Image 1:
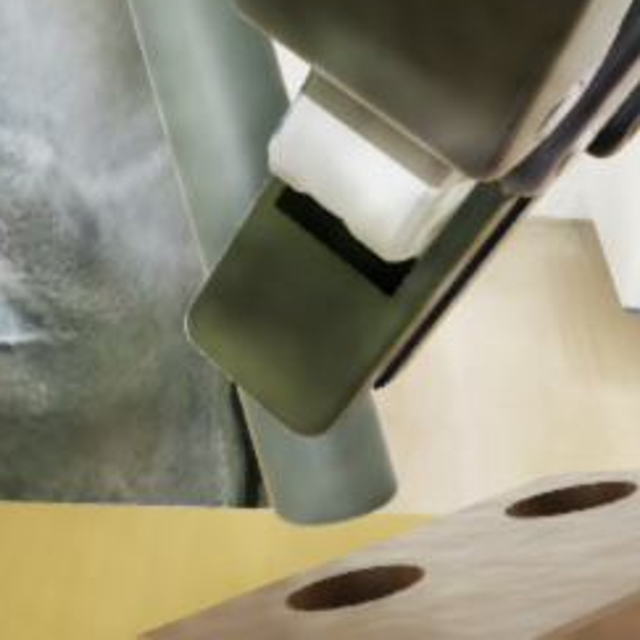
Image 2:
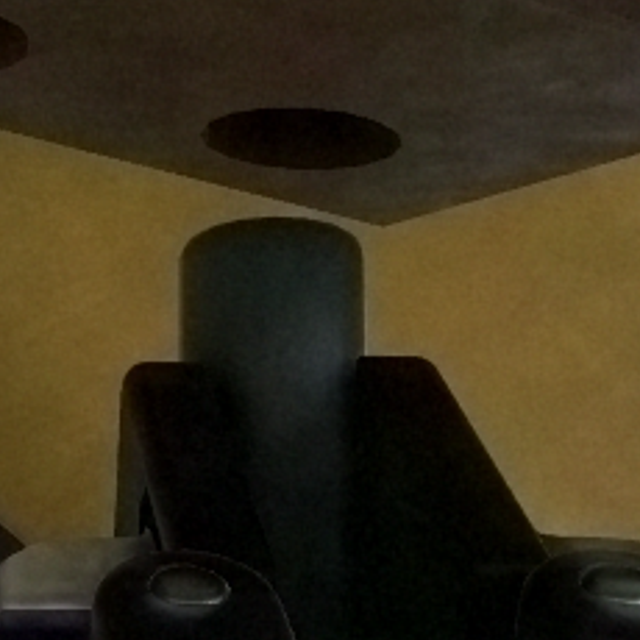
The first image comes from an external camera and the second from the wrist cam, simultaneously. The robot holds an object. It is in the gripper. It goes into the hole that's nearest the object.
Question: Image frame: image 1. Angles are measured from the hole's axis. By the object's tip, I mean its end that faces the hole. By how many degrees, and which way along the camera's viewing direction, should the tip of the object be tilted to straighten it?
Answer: 5° toward the camera

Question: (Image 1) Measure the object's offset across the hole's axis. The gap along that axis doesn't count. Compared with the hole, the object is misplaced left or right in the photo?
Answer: Right

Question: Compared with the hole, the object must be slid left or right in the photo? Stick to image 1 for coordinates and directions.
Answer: Left

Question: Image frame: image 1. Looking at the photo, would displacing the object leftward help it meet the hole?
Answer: Yes

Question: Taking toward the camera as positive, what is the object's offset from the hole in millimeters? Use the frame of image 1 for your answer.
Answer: -2 mm

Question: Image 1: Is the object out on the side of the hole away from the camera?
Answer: Yes

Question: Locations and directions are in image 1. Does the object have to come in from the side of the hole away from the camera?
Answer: Yes
